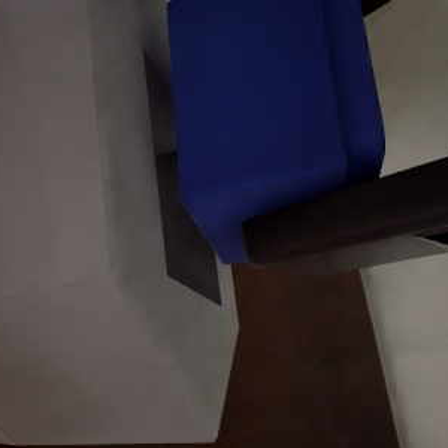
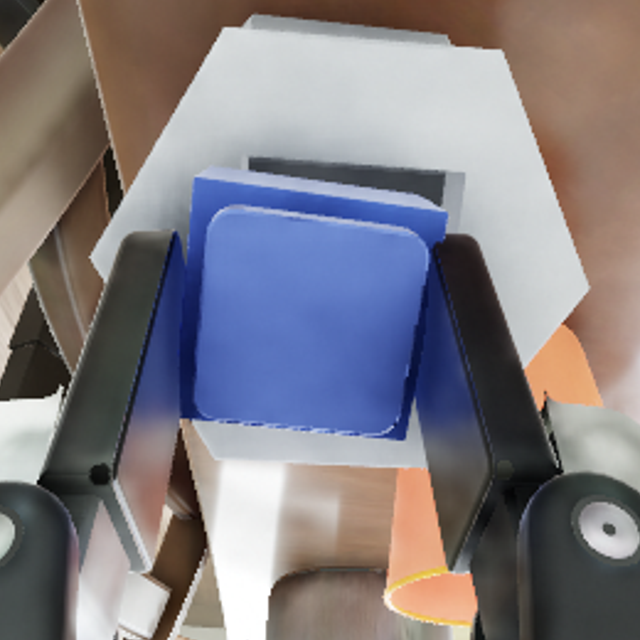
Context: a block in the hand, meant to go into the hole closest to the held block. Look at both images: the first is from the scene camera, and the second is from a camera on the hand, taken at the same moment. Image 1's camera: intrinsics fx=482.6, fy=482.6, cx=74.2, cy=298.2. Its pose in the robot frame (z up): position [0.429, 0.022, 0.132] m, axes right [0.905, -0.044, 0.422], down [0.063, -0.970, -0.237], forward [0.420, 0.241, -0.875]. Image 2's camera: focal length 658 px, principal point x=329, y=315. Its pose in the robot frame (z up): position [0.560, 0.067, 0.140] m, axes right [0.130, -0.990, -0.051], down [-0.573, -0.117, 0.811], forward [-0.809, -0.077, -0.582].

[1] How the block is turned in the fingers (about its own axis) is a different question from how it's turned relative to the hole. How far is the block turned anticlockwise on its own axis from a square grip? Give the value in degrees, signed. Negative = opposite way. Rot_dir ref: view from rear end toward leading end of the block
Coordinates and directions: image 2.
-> -6.3
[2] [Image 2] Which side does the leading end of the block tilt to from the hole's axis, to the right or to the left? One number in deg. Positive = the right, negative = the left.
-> -1.6
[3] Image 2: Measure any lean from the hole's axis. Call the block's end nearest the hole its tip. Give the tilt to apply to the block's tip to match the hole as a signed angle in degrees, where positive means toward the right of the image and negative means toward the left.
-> +1.6°
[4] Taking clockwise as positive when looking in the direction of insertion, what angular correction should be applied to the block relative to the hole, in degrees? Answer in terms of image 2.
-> -4.0°
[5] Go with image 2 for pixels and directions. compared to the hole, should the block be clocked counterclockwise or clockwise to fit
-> counterclockwise
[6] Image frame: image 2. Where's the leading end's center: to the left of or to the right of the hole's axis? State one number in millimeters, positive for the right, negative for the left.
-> -6.8
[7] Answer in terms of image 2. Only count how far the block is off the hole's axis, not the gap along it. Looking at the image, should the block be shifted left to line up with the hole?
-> No
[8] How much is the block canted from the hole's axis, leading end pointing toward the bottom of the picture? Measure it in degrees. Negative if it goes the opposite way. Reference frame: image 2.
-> 1.8
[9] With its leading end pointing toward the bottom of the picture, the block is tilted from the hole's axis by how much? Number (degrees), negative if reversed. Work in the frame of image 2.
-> 1.8
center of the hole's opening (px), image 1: x=187, y=194
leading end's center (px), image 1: x=197, y=149
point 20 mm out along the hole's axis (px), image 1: x=319, y=161
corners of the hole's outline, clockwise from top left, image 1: x=142, y=43, x=200, y=143, x=222, y=306, x=167, y=275
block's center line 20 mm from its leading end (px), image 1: x=333, y=116
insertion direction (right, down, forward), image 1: [-0.88, 0.15, 0.45]
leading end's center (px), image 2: x=302, y=282
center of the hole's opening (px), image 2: x=345, y=274
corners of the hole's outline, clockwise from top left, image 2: x=241, y=155, x=466, y=172, x=438, y=379, x=234, y=368
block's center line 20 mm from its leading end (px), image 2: x=307, y=320
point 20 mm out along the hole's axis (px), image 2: x=355, y=312
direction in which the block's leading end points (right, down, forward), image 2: [-0.07, -0.28, 0.96]
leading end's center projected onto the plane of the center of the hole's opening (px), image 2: x=302, y=278
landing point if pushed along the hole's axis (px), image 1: x=181, y=154
